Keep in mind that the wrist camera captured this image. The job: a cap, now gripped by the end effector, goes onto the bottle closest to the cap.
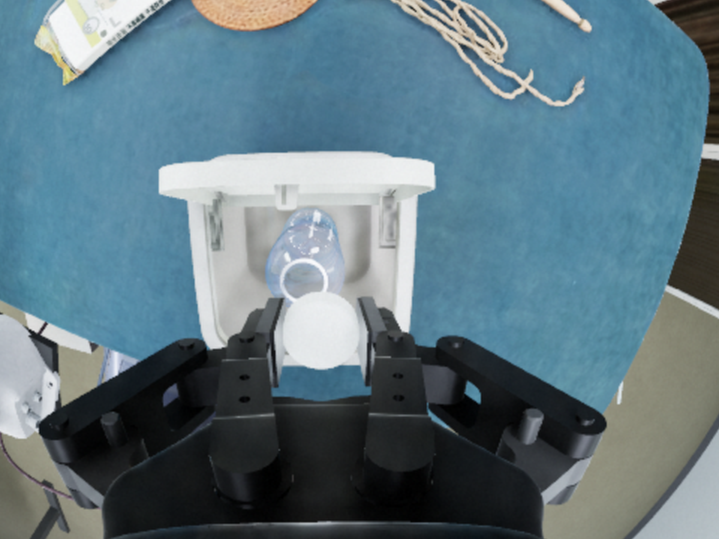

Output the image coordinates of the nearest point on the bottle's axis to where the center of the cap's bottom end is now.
(297, 339)

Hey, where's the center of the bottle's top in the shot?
(303, 282)

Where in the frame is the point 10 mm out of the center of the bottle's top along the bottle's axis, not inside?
(303, 287)

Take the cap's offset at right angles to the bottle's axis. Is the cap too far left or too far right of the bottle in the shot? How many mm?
Right, 9.9 mm

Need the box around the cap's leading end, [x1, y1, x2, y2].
[284, 291, 358, 357]

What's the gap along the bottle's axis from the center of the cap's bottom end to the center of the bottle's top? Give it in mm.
Can't tell exactly from this far: roughly 55 to 79 mm. A closer look would help.

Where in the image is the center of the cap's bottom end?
(321, 325)

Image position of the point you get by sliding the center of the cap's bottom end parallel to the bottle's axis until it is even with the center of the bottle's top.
(320, 272)

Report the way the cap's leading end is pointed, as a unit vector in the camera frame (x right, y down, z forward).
[-0.01, -0.26, 0.96]

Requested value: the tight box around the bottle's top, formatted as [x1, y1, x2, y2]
[279, 258, 328, 304]

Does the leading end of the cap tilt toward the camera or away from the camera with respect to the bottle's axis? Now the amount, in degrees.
0°

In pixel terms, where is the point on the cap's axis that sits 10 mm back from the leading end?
(321, 336)

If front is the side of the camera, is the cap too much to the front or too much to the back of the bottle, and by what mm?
Too much to the front, 6.9 mm.
